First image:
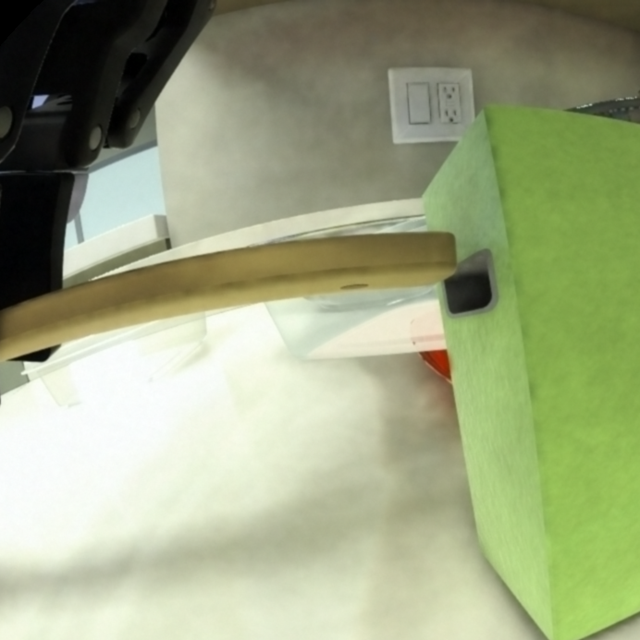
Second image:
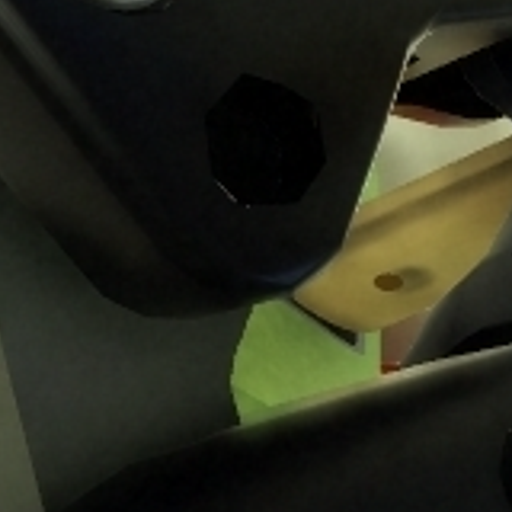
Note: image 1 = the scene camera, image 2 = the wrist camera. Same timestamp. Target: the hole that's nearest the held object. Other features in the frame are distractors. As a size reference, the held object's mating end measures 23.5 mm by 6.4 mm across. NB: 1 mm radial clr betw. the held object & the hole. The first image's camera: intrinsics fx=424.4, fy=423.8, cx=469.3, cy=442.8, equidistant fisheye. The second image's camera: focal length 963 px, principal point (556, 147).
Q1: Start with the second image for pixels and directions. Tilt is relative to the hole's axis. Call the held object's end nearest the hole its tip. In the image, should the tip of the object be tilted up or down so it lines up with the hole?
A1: down
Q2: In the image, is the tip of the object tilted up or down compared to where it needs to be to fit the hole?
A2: up
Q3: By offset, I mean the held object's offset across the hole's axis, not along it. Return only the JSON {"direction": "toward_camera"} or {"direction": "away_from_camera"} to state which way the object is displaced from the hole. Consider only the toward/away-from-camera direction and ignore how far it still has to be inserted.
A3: {"direction": "toward_camera"}
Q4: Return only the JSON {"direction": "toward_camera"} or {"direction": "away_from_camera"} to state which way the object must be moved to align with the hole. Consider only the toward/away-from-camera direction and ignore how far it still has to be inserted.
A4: {"direction": "away_from_camera"}
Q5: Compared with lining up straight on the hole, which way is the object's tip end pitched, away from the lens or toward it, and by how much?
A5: Away from the lens, 6°
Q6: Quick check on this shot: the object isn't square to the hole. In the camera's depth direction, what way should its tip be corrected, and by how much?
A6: Toward the camera, 6°
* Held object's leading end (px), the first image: (443, 262)
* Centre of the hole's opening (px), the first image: (464, 288)
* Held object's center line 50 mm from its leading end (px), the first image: (142, 296)
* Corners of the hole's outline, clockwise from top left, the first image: (443, 276), (485, 252), (493, 305), (449, 315)
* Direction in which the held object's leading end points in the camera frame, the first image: [0.93, -0.15, 0.34]
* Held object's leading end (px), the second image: (313, 295)
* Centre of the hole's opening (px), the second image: (310, 296)
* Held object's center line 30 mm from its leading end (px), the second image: (461, 228)
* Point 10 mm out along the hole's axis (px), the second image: (357, 272)
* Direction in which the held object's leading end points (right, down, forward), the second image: [-0.84, 0.40, 0.36]
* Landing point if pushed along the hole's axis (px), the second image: (292, 306)
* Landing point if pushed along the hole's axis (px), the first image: (467, 259)
